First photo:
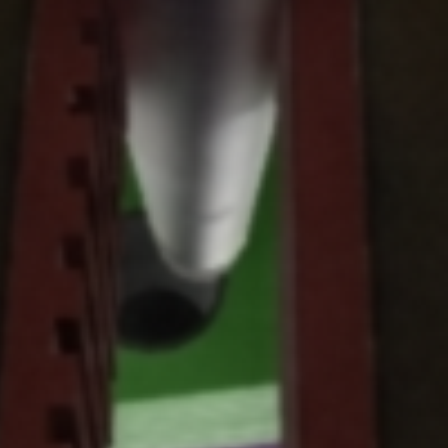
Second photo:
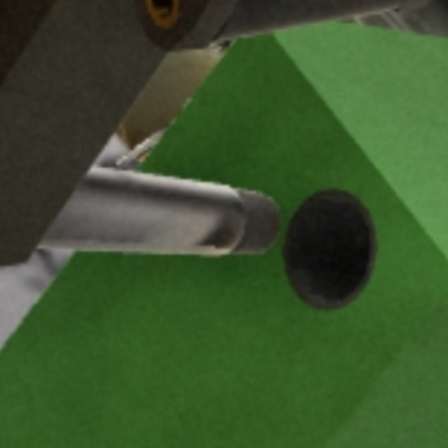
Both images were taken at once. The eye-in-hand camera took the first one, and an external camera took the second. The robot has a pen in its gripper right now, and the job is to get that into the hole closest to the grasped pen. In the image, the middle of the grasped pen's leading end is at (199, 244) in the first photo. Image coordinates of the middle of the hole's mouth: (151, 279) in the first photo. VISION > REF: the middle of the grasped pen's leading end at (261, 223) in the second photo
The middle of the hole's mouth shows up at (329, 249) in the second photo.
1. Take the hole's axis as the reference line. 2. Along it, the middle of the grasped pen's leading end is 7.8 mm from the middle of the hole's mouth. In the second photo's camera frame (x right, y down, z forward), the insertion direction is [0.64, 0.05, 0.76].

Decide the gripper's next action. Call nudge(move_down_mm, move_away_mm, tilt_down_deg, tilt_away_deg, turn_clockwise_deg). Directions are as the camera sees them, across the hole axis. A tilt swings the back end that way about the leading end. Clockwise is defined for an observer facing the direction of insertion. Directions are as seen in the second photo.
nudge(2.1, -4.5, -1, 0, 0)
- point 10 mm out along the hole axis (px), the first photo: (149, 257)
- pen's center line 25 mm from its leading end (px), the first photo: (199, 169)
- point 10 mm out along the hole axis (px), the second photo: (275, 243)
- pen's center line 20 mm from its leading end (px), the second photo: (149, 213)
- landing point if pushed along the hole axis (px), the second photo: (303, 229)
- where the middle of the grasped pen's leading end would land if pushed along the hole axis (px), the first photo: (199, 261)
